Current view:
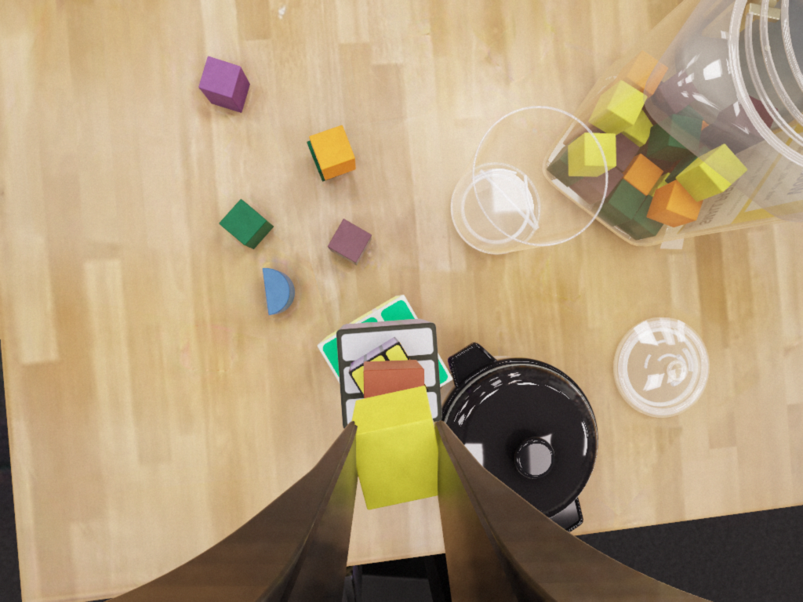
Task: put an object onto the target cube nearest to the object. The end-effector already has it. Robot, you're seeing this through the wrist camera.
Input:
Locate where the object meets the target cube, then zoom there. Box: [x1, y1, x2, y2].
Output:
[310, 310, 490, 490]
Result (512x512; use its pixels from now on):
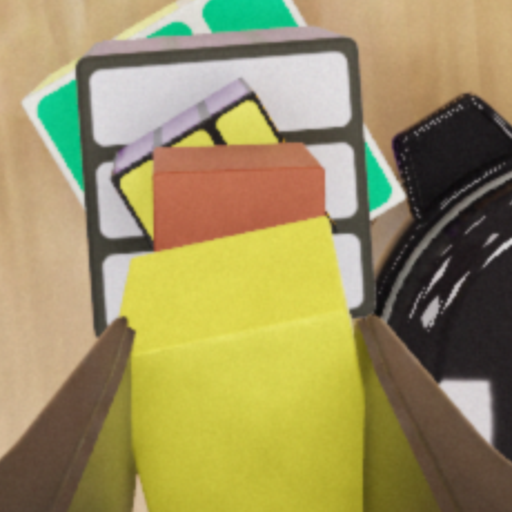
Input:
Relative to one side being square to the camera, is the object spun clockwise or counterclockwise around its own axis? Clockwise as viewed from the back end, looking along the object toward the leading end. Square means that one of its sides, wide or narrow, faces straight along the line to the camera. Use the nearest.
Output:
counterclockwise
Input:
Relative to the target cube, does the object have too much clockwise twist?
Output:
No.
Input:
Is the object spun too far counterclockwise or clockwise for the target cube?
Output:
Counterclockwise
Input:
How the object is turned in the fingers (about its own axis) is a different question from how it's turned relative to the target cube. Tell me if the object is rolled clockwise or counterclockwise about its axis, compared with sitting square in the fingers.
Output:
counterclockwise
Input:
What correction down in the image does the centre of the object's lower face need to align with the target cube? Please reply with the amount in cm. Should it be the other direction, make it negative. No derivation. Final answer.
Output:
-0.34
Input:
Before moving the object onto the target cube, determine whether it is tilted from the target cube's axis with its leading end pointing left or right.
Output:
right
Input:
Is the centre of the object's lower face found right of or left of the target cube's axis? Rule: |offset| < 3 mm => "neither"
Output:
neither
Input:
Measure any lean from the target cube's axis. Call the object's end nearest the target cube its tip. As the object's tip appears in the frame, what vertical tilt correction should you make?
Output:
Tip tilted down
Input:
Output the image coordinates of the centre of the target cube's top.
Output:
(241, 256)
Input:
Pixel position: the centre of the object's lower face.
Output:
(250, 326)
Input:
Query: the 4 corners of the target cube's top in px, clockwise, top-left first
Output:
(150, 172), (325, 165), (330, 339), (155, 349)
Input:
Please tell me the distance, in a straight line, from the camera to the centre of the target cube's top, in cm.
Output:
17.4 cm
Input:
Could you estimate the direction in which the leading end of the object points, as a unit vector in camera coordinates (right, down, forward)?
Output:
[-0.02, -0.19, 0.98]
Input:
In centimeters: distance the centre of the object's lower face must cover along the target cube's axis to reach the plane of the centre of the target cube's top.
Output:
Hard to tell when looking along the axis: probably 2.00 to 3.80 cm. A look from the side would settle it.
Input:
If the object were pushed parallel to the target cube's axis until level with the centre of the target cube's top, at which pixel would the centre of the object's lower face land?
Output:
(238, 280)
